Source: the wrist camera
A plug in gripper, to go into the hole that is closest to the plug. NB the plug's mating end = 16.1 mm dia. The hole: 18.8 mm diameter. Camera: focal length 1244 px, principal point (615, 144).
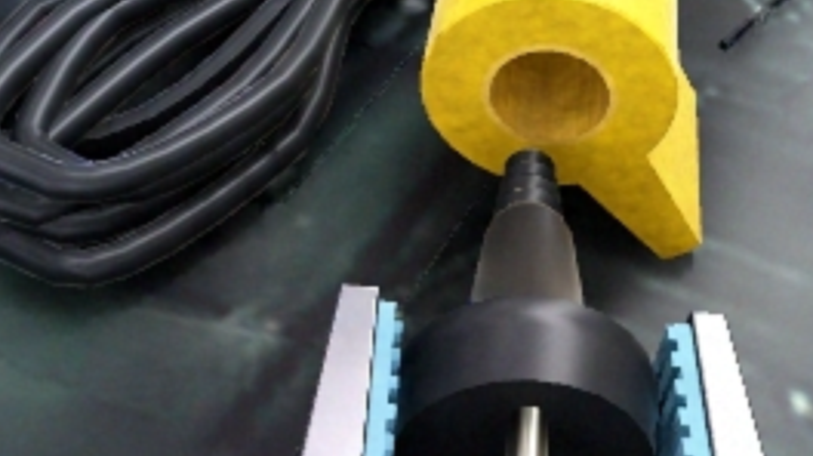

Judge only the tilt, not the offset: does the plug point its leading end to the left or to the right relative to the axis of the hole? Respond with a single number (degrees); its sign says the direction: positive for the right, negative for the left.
-3
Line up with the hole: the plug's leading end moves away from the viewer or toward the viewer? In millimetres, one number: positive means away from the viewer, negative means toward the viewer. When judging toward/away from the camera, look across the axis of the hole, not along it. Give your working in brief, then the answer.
Leading end at (530, 159), hole at (549, 97)
Gap along the axis ≈ 2.4 mm
Pushed straight in, it lands at (531, 149)
Its miss has a component of 54.0 px away from the viewer
Scale that way ≈ 4.55 px/mm
Offset = 54.0 / 4.55 = 11.9 mm
=> -11.9
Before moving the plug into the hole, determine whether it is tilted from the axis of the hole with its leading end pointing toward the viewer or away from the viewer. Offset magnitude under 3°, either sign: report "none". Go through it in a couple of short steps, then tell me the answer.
Leading end at (530, 159)
50 mm back along its center line: (524, 384)
If it were straight, that would be at (502, 425)
The difference has a component of 37.7 px toward the viewer
At about 4.36 px/mm, that's 37.7 / 4.36 = 8.6 mm
Its rear end leans asin(8.6 / 50) = 10° that way, so its leading end points away from the viewer
=> away
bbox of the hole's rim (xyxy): [489, 50, 609, 140]
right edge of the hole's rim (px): (609, 103)
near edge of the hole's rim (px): (554, 50)
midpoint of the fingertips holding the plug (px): (524, 376)
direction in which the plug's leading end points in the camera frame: [-0.04, -0.57, 0.82]
